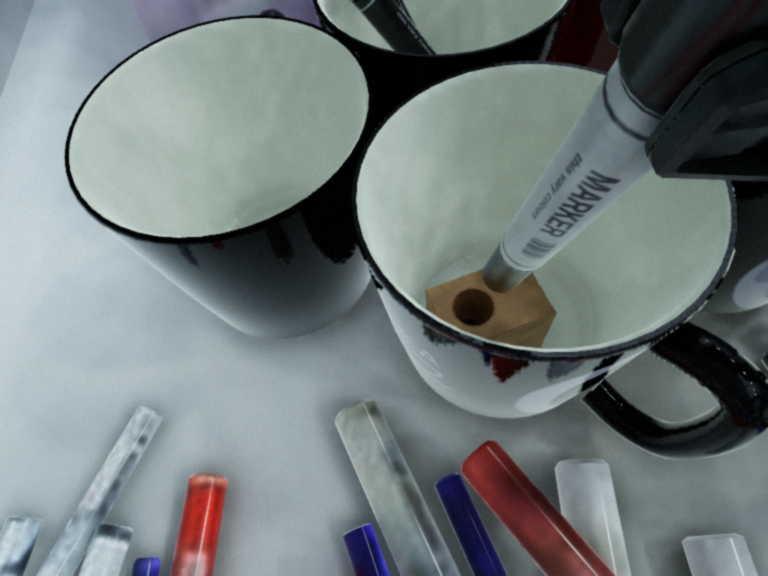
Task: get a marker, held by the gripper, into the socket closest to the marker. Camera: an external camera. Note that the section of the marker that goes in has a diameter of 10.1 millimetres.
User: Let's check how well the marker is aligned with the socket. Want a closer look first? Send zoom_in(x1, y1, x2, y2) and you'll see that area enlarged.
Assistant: zoom_in(370, 160, 650, 440)
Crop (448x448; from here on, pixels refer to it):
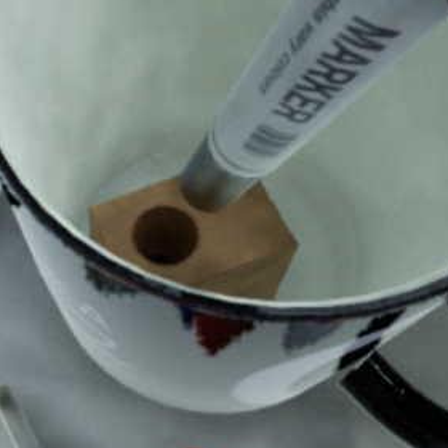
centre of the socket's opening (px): (165, 235)
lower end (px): (208, 184)
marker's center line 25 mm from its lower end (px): (241, 146)
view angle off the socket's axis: 26.9°
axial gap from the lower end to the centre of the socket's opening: 28.9 mm
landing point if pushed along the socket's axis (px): (193, 255)
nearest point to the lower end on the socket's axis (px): (175, 161)
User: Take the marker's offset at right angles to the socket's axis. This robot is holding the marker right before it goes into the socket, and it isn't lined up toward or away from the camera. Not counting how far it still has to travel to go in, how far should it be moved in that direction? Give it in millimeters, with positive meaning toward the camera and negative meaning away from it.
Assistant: -3.5 mm
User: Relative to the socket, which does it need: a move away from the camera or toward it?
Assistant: away
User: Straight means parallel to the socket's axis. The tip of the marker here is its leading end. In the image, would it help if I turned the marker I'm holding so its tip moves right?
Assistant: Yes
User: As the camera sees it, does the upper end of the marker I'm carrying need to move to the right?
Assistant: No
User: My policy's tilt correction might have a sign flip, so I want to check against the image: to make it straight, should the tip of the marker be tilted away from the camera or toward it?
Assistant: The tip should be tilted toward the camera.
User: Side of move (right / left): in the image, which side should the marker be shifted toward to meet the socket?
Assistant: Left
